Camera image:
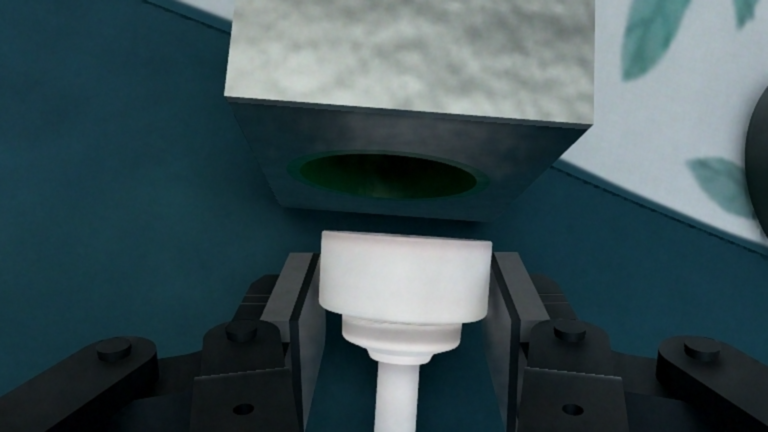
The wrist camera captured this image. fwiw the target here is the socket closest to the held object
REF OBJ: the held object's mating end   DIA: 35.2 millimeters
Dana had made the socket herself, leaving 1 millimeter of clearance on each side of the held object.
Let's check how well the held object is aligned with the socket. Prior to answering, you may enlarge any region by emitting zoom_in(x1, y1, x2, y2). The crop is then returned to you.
zoom_in(240, 52, 620, 432)
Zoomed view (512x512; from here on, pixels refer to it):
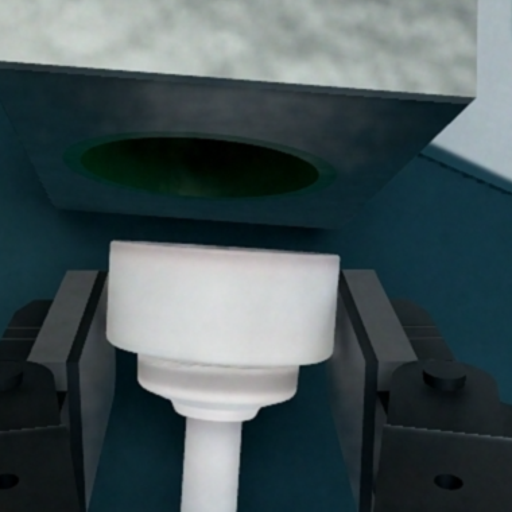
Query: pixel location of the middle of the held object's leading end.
(224, 247)
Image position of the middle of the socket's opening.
(199, 170)
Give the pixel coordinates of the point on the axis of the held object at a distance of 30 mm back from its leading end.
(213, 442)
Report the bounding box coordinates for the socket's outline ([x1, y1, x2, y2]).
[81, 137, 318, 197]
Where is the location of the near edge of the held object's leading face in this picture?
(226, 249)
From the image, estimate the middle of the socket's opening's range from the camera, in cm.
15.3 cm
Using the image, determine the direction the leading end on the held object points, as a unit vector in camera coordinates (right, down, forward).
[0.06, -1.00, 0.01]
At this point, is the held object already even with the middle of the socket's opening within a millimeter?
No
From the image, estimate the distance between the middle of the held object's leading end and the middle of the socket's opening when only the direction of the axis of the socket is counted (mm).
12 mm
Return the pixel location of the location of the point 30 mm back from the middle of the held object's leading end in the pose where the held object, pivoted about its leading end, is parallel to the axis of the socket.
(212, 446)
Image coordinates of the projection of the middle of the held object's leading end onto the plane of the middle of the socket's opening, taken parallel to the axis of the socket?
(229, 172)
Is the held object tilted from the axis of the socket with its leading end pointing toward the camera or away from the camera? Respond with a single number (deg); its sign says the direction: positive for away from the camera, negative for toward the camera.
-10.5
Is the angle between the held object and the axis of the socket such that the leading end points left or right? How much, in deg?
Left, 0.4°
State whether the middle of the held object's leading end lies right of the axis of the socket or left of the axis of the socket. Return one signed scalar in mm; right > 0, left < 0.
5
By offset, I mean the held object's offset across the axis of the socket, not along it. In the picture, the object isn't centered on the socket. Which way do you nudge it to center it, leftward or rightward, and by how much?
Leftward, 5 mm
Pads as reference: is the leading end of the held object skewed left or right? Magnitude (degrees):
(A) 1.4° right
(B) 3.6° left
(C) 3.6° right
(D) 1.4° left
C
